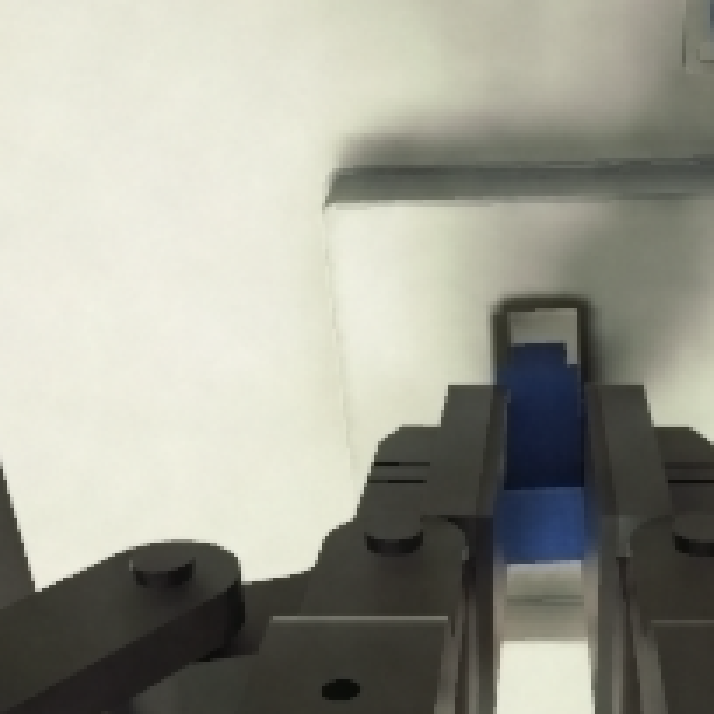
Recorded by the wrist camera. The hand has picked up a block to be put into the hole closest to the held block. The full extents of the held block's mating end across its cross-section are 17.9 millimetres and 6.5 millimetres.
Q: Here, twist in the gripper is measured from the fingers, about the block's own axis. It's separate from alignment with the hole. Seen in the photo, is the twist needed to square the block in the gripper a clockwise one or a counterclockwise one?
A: It's a clockwise twist.

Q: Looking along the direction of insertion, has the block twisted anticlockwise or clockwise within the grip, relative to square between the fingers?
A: anticlockwise

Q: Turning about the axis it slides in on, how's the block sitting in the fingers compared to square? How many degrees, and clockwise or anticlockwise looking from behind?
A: 5 degrees anticlockwise

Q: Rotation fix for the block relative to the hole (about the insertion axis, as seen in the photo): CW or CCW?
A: CW

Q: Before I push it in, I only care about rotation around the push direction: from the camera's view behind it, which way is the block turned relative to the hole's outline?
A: Counterclockwise

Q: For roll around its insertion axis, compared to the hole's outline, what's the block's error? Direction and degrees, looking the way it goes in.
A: Counterclockwise 4°

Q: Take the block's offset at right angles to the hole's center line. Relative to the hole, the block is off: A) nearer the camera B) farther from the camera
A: B

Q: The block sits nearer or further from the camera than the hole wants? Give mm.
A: Further, 1.5 mm.

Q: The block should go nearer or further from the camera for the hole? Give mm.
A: Nearer, 1.5 mm.
